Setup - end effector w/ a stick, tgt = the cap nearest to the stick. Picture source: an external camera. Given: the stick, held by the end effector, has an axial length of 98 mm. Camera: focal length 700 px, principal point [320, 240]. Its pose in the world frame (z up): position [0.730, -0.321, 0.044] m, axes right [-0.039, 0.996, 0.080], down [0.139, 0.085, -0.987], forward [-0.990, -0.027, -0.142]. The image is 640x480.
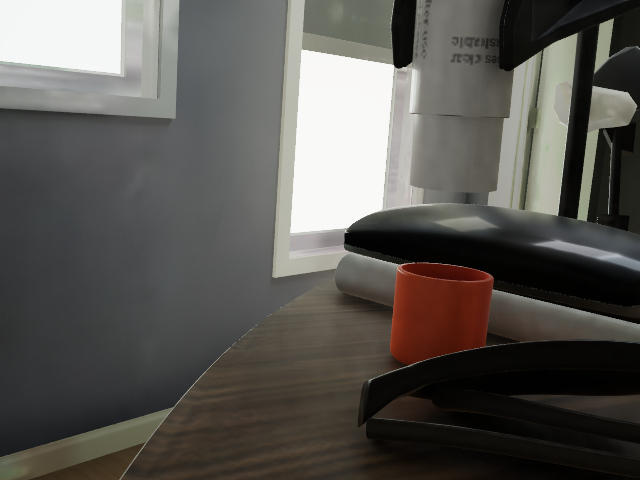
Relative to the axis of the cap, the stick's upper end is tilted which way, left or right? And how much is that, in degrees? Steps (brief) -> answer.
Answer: Leading end at [452, 186]
30 mm back along its center line: [461, 74]
If it were straight, that would be at [464, 74]
The difference has a component of 2.9 px left
At about 3.82 px/mm, that's 2.9 / 3.82 = 0.8 mm
Its upper end leans asin(0.8 / 30) = 2° that way, so its leading end points right
Answer: 2° left

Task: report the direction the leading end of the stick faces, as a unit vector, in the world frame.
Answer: [-0.06, 0.03, -1.00]

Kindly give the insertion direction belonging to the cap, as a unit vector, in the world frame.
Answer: [0.00, 0.00, -1.00]

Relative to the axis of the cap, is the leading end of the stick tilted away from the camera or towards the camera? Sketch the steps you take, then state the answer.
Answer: If it were straight, the stick would be seen about 87° from end-on
It's seen about 84° from end-on
Its upper end leans 87 - 84 = 3° towards the camera, so its leading end points away from the camera
Answer: Away

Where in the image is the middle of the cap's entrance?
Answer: [445, 271]

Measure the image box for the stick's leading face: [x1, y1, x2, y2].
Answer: [409, 181, 496, 192]

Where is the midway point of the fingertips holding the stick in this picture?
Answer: [452, 44]

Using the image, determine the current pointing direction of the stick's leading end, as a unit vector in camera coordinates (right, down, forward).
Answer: [-0.04, 0.98, 0.20]

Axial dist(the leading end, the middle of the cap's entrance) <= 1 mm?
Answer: No

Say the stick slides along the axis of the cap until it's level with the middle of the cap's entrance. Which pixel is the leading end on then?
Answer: [443, 271]
